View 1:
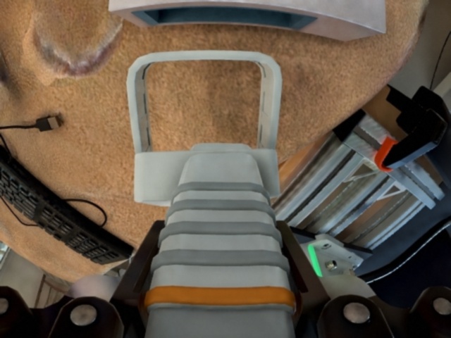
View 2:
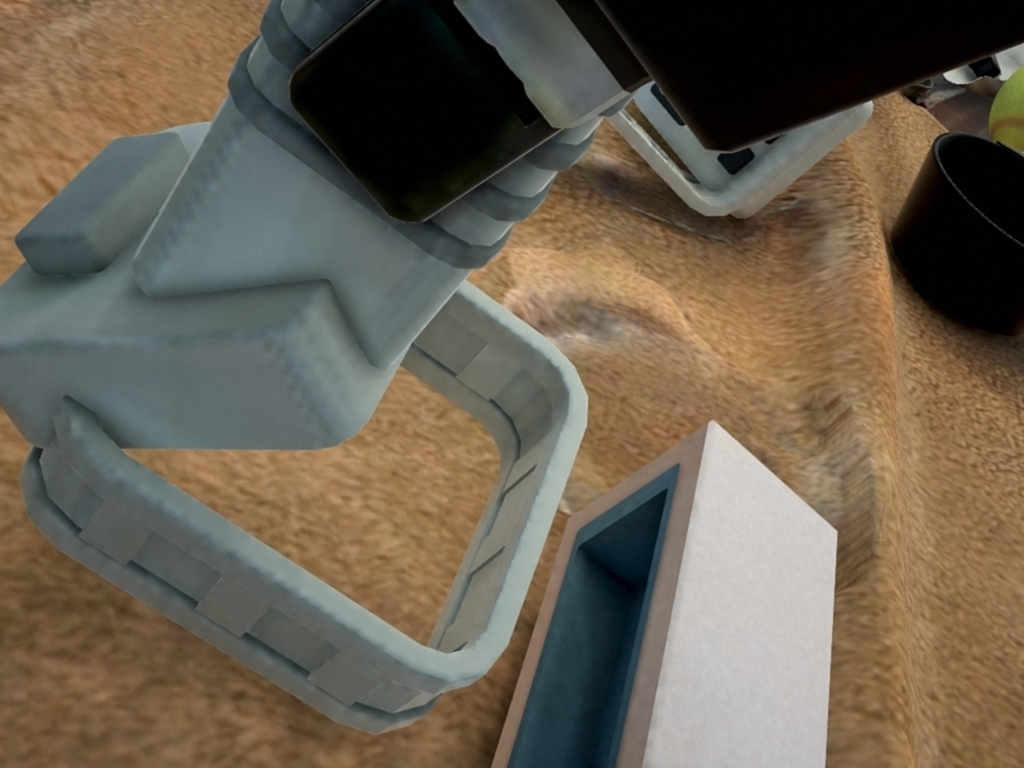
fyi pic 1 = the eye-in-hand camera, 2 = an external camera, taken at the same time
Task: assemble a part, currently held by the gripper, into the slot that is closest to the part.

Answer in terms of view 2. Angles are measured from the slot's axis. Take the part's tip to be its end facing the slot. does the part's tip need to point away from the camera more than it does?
yes
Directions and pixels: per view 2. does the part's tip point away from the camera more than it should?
no
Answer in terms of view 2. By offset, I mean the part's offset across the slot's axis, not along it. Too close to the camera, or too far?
Too far.
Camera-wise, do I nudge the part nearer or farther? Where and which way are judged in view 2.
nearer
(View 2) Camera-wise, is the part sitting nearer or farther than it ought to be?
farther
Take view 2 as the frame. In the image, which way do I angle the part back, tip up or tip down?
Tip down
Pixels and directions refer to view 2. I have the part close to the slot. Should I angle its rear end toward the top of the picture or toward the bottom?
Top
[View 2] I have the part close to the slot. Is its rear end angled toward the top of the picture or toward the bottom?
Bottom
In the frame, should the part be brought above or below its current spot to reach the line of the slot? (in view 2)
Below
